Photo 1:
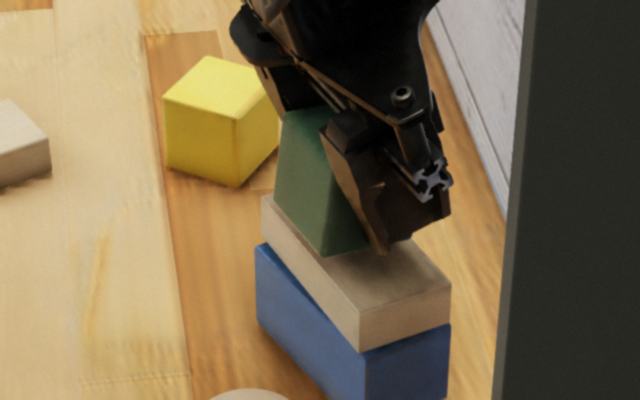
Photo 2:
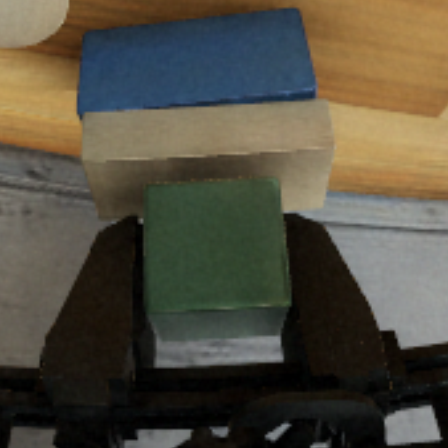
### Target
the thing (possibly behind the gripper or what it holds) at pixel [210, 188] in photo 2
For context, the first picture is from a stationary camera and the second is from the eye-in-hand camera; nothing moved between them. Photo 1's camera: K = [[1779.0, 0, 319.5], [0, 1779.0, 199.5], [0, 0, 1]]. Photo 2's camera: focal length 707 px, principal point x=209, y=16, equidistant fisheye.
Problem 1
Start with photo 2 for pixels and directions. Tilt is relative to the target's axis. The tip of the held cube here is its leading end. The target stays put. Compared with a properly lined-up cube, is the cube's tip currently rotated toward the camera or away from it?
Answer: The tip is rotated 6° toward the camera.

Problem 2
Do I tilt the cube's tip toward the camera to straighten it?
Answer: No.

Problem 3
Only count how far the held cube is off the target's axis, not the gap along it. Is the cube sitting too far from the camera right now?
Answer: No
